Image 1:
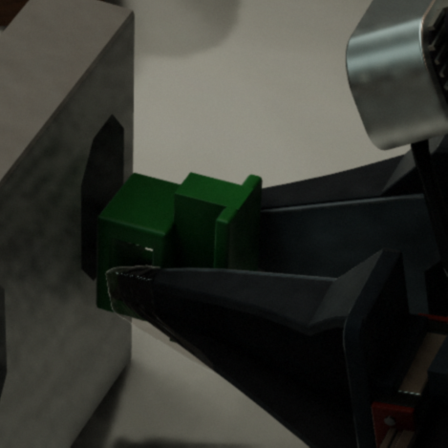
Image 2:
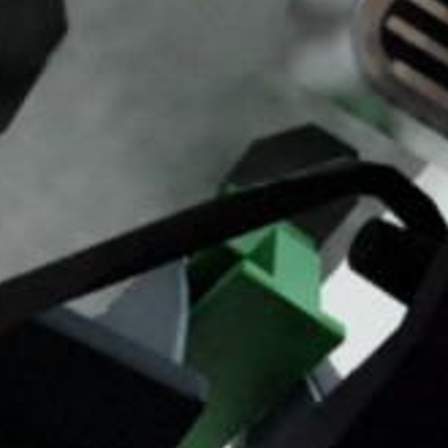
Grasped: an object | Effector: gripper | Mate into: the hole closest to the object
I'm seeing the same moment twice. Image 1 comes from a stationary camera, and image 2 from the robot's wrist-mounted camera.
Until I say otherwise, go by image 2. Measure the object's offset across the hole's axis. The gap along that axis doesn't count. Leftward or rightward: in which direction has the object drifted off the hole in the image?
Leftward
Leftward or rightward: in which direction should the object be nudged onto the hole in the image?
Rightward
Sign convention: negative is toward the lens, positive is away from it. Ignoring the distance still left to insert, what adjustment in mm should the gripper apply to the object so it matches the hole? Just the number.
-7.0
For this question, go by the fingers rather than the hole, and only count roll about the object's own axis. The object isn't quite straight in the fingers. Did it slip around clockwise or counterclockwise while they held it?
It slipped around clockwise, 6.7 degrees.
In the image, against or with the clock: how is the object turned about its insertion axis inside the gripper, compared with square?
with the clock
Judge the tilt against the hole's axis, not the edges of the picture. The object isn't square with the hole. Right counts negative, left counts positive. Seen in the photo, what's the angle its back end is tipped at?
-2.4°
